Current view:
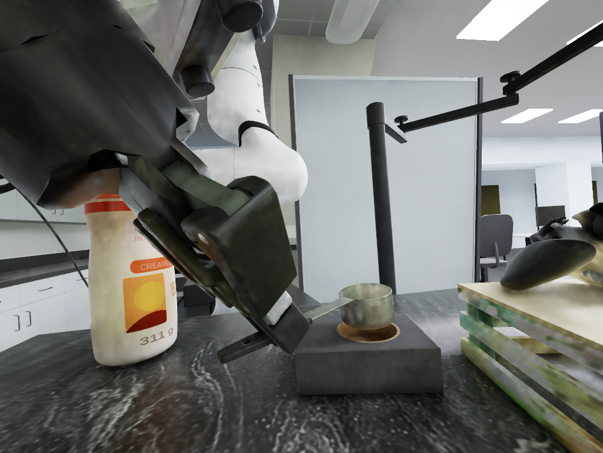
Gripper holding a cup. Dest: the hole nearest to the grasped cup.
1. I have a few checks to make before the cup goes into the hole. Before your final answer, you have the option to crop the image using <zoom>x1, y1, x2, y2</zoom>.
<zoom>330, 260, 430, 360</zoom>
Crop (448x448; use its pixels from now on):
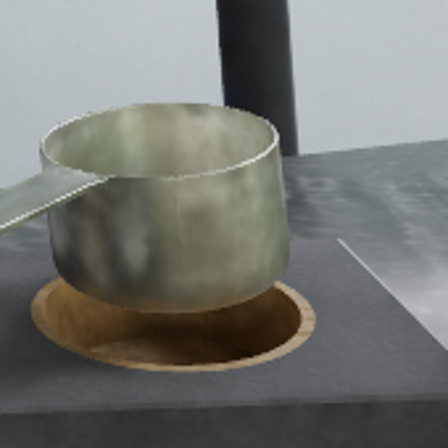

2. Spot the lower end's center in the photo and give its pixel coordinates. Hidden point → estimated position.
(170, 265)

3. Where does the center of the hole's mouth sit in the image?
(168, 308)

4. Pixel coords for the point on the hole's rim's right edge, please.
(300, 311)

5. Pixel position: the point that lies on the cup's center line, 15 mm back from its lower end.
(161, 185)

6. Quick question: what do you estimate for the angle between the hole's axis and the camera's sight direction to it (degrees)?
68

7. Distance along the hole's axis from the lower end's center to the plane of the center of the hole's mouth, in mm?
8 mm

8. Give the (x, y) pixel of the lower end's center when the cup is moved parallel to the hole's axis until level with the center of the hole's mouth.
(173, 307)

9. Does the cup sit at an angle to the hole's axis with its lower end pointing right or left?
right

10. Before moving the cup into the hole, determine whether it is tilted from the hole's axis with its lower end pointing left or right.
right

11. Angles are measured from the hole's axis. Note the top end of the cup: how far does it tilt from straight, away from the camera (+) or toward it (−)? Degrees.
-4°

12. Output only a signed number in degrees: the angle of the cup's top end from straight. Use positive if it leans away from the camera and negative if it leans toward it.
-4

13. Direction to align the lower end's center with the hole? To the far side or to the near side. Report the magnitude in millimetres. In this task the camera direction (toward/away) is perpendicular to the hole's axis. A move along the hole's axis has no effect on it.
0 mm

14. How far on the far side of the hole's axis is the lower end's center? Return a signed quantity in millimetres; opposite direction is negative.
0
